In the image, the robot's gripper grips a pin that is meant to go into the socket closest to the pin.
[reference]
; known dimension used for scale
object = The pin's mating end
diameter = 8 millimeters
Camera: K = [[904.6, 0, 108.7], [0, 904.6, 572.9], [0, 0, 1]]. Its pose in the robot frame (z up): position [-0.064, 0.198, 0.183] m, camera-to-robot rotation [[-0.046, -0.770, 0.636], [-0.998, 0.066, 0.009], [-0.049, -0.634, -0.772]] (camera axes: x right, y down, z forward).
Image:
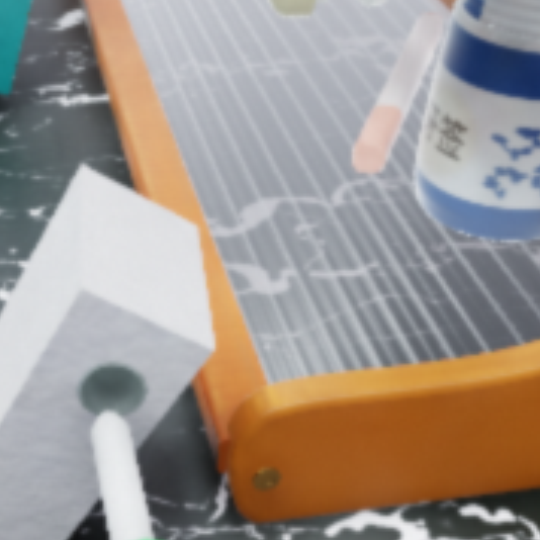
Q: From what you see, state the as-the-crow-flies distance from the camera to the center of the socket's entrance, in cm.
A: 19.2 cm

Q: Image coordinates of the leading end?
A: (107, 418)

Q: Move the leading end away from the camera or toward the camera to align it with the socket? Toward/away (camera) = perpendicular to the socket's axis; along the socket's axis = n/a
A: Toward

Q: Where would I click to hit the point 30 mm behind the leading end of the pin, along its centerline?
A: (128, 523)

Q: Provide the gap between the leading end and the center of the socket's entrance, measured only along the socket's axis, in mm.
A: 3.6 mm

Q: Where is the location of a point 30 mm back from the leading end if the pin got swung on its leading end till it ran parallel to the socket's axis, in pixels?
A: (110, 524)

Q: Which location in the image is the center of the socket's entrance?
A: (112, 390)

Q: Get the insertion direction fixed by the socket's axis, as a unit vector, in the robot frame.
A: [1.00, -0.03, 0.00]

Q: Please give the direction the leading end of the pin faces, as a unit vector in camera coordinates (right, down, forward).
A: [-0.13, -0.76, 0.63]

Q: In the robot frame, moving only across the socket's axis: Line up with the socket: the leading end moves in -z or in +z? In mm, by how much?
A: +z, 4.4 mm

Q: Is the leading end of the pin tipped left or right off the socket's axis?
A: Left

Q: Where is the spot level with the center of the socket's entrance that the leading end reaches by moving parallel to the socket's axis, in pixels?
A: (107, 407)

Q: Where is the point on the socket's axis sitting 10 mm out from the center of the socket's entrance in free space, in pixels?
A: (113, 422)

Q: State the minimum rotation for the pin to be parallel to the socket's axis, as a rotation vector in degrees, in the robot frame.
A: [0, 0, -7]

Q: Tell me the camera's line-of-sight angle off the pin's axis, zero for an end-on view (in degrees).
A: 41.1°

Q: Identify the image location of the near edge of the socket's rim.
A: (111, 365)

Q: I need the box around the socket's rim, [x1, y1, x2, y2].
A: [81, 365, 143, 414]

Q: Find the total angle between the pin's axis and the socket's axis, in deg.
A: 6.7°
